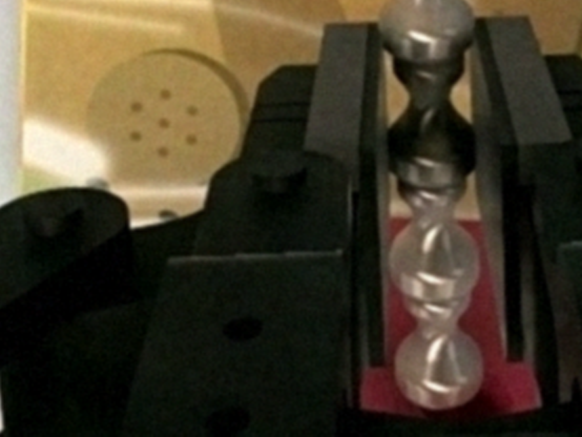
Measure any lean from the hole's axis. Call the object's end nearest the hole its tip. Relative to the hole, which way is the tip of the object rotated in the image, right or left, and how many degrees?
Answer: Right, 8 degrees
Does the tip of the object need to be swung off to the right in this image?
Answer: No.
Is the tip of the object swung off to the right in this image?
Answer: Yes.
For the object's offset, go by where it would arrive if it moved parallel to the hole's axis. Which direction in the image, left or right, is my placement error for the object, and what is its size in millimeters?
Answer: Left, 3.6 mm
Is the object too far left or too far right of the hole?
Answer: left
